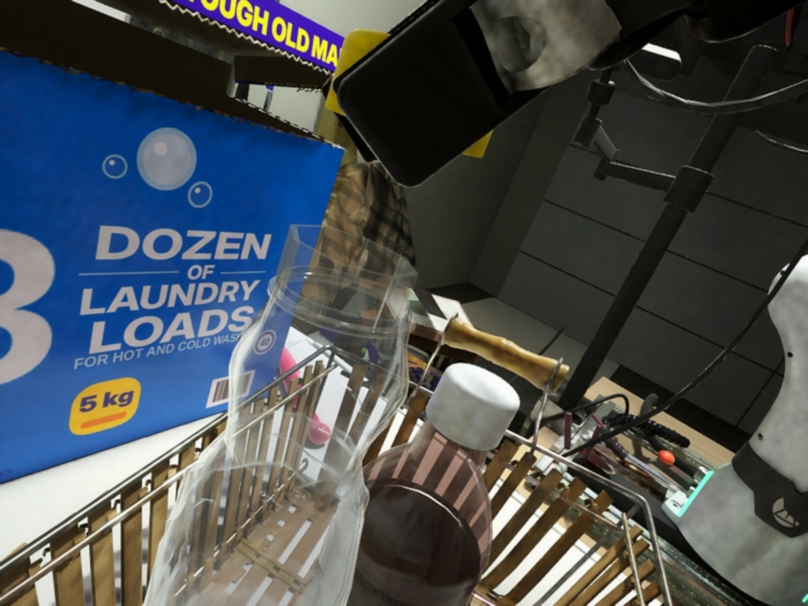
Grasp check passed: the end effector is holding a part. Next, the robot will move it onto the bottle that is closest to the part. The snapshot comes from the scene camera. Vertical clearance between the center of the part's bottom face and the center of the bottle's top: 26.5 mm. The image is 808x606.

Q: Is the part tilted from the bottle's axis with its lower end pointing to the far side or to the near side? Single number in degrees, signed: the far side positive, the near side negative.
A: 2

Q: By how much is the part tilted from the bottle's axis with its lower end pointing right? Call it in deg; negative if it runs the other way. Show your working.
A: Lower end at (404, 134)
10 mm back along its center line: (419, 85)
If it were straight, that would be at (421, 86)
The difference has a component of 2.1 px left
At about 4.81 px/mm, that's 2.1 / 4.81 = 0.4 mm
Its tail end leans asin(0.4 / 10) = 2° that way, so its lower end points right
Final answer: 2

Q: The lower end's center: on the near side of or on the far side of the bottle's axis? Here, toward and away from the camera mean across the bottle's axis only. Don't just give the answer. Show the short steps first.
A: Lower end at (404, 134), bottle at (355, 248)
Gap along the axis ≈ 26.5 mm
Pushed straight on, it lands at (365, 246)
Its miss has a component of 5.7 px to the far side
Scale that way ≈ 1.06 px/mm
Offset = 5.7 / 1.06 = 5.4 mm
Final answer: Far side
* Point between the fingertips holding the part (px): (356, 138)
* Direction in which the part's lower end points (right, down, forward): [-0.31, 0.89, 0.35]
